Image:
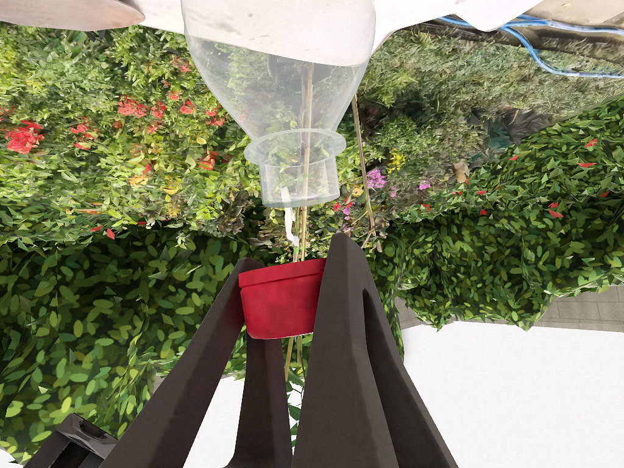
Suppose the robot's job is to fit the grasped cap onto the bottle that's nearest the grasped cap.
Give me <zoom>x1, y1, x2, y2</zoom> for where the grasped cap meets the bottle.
<zoom>190, 170, 420, 400</zoom>
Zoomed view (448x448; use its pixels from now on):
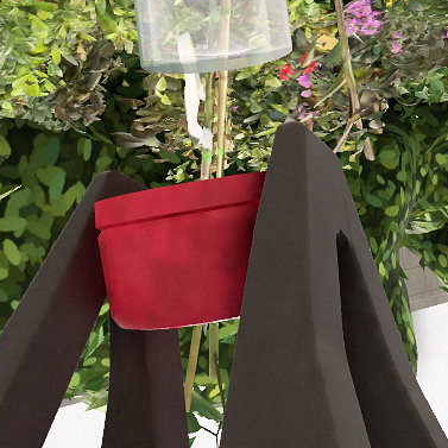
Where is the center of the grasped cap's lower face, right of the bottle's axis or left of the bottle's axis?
Left
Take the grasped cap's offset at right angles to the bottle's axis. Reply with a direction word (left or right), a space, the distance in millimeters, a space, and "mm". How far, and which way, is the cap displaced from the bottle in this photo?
left 4.8 mm
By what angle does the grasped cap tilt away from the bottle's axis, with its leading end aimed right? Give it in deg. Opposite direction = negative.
-2.7
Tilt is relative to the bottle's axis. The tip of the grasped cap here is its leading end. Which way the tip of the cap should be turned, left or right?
It should be turned to the right.
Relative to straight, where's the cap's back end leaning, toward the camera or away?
It's leaning toward the camera.
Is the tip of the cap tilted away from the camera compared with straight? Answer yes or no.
yes
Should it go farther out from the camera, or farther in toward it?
Farther out from the camera, 8.4 mm.
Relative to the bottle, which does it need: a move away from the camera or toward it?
away
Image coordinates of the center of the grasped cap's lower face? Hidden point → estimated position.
(201, 186)
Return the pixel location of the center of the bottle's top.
(217, 58)
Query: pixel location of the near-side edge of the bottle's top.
(216, 42)
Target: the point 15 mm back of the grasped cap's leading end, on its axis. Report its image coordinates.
(217, 287)
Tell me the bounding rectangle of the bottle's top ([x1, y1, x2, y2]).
[140, 40, 291, 74]
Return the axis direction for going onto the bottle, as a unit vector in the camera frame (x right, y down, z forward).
[-0.12, -0.99, 0.09]
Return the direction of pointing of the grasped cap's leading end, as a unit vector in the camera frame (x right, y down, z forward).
[-0.17, -0.98, 0.13]
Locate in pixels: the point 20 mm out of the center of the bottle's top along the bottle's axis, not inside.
(231, 179)
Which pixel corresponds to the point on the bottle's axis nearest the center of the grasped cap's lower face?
(231, 183)
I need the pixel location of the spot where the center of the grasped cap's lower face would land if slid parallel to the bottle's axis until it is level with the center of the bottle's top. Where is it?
(185, 51)
